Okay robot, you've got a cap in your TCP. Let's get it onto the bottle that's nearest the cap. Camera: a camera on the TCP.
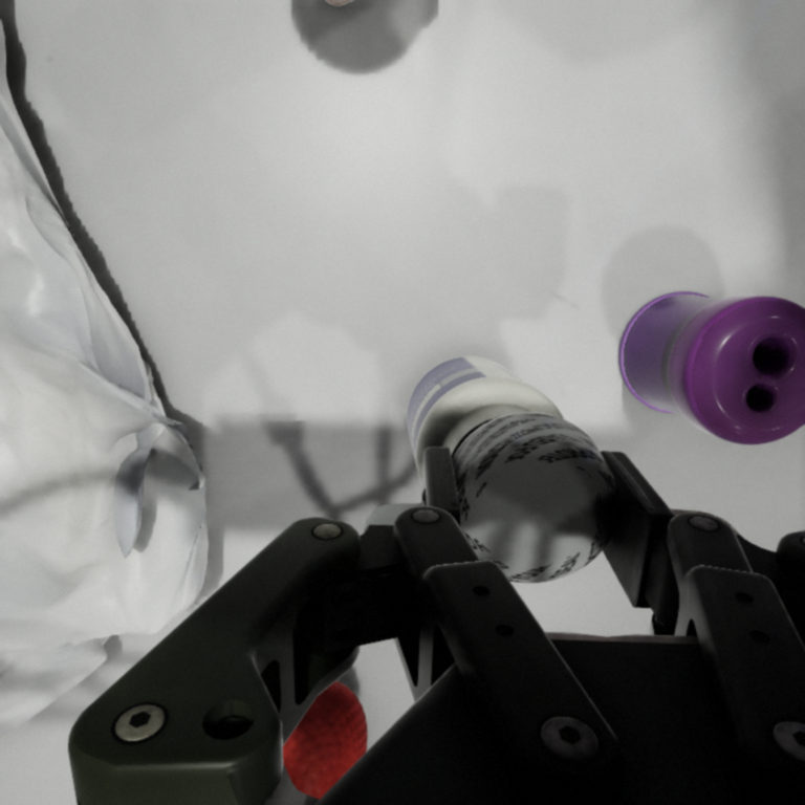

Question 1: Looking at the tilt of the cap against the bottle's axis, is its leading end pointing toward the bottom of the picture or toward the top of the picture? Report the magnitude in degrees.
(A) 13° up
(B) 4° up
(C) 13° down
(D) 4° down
A
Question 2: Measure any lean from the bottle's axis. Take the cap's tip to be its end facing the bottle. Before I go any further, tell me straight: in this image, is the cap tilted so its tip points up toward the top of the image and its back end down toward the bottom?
Yes
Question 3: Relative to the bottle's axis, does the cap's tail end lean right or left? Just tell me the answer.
left
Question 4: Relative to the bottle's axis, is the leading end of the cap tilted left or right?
right
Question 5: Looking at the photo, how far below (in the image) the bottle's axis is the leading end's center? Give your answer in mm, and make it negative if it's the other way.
-1
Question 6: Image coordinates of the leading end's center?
(523, 480)
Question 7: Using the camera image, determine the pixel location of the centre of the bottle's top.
(509, 477)
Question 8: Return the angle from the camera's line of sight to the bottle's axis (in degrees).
21
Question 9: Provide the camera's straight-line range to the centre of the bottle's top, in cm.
17.6 cm
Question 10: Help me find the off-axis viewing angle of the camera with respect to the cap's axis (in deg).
32
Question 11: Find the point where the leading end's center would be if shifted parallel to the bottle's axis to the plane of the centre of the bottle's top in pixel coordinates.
(518, 472)
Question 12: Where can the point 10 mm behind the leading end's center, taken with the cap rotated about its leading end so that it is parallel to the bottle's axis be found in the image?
(533, 492)
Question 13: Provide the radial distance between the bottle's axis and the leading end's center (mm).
3
